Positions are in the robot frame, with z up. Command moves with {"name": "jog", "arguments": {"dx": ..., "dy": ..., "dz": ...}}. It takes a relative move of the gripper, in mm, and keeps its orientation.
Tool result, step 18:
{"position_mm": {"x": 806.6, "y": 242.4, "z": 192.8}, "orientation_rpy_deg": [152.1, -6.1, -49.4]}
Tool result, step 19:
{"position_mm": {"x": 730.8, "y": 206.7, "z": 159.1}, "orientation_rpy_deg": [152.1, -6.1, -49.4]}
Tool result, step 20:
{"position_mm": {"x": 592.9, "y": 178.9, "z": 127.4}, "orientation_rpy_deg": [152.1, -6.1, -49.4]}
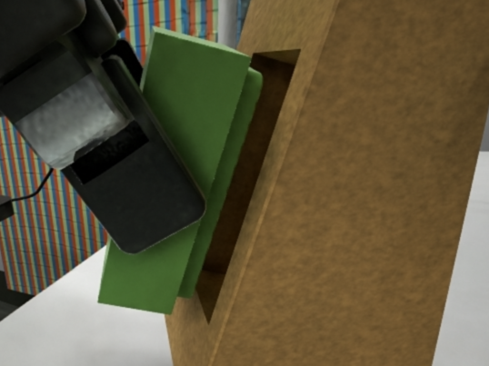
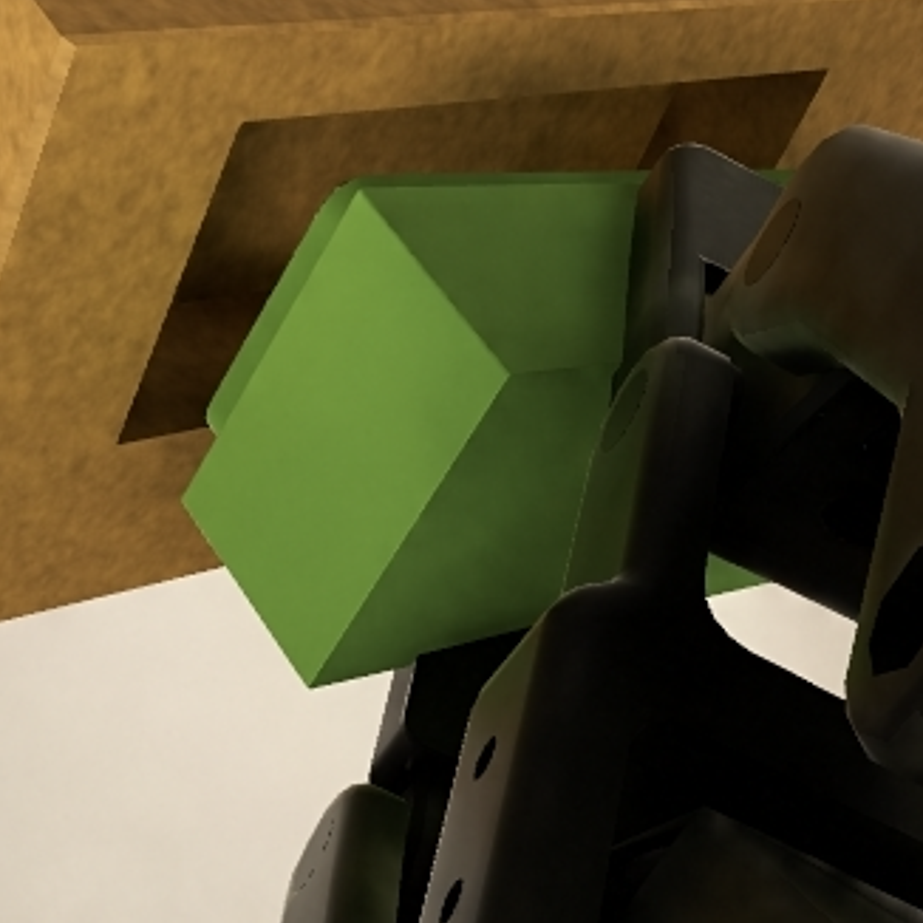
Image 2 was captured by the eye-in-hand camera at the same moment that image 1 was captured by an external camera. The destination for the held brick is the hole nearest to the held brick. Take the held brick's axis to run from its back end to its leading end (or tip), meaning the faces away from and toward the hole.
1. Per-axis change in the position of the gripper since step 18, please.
{"x": -213.7, "y": -63.5, "z": -65.4}
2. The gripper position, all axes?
{"x": 592.9, "y": 178.9, "z": 127.4}
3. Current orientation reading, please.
[152.1, -6.1, -49.4]
